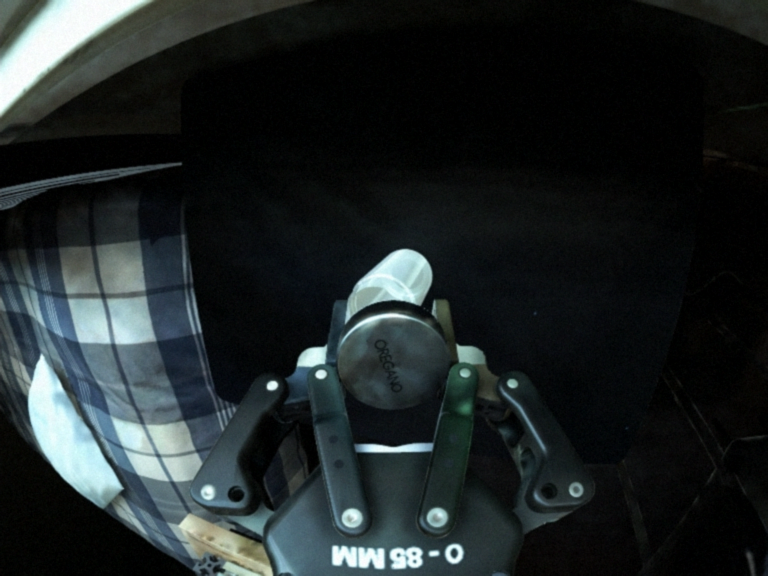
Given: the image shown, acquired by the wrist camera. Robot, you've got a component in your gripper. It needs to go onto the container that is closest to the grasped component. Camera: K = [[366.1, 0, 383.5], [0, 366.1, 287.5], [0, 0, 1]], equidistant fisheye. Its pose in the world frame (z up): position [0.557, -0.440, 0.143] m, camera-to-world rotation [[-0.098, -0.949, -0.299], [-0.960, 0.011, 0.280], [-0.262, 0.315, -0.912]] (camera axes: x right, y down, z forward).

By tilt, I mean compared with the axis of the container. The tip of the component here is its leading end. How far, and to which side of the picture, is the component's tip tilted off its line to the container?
15.5° to the left

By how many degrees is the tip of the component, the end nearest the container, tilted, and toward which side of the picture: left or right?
15.5° to the left

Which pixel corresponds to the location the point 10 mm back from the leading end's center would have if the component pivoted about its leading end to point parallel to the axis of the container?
x=386, y=360

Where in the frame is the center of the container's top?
x=376, y=313

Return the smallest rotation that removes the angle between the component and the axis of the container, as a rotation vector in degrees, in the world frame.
[-15, 4, 0]

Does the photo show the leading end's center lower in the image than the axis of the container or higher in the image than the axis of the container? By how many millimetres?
13 mm higher

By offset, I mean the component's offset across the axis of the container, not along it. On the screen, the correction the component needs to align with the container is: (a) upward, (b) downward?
(b) downward

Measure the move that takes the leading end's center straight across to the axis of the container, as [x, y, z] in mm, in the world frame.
[-10.8, 26.8, 0.0]

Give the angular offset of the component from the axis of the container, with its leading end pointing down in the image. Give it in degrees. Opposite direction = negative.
-2.4

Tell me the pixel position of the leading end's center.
x=392, y=348

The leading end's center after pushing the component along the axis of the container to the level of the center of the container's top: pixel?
x=419, y=296

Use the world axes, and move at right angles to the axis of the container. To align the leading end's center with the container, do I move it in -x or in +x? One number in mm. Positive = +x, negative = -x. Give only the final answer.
-11

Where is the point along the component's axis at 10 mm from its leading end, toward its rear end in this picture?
x=393, y=361
